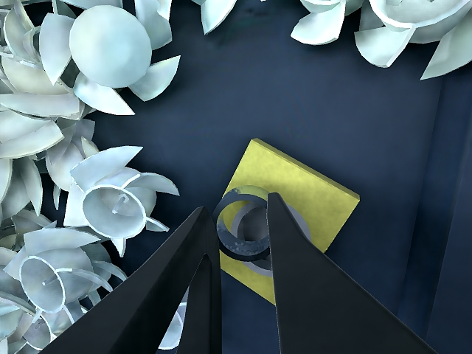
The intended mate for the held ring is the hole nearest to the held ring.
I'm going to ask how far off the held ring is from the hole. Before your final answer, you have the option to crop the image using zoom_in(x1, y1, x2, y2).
zoom_in(160, 130, 370, 340)
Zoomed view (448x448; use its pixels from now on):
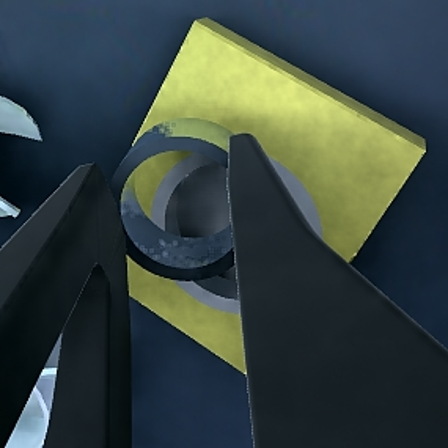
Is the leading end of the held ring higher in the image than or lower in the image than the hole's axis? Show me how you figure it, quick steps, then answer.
Leading end at (190, 185), hole at (232, 232)
Gap along the axis ≈ 4.3 mm
Pushed straight in, it lands at (197, 177)
Its miss has a component of 49.8 px up in the image
Scale that way ≈ 5.46 px/mm
Offset = 49.8 / 5.46 = 9.1 mm
So: higher
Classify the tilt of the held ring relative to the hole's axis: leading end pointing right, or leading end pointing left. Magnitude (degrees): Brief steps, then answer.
Leading end at (190, 185)
10 mm back along its center line: (182, 207)
If it were straight, that would be at (170, 204)
The difference has a component of 11.8 px right
At about 6.18 px/mm, that's 11.8 / 6.18 = 1.9 mm
Its back end leans asin(1.9 / 10) = 11° that way, so its leading end points left
So: left, 11°
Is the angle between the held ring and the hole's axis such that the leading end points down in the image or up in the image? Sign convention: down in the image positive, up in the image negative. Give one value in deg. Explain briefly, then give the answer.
Leading end at (190, 185)
10 mm back along its center line: (182, 207)
If it were straight, that would be at (170, 204)
The difference has a component of 1.9 px down in the image
At about 6.15 px/mm, that's 1.9 / 6.15 = 0.3 mm
Its back end leans asin(0.3 / 10) = 2° that way, so its leading end points up in the image
So: -2
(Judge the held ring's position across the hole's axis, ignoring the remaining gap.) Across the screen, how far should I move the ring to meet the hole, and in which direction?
6.5 mm to the right
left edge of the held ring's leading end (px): (121, 182)
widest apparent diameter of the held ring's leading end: 140 px
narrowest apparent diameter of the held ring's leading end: 130 px
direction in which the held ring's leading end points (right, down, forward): [0.15, -0.22, 0.96]
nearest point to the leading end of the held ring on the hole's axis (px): (226, 241)
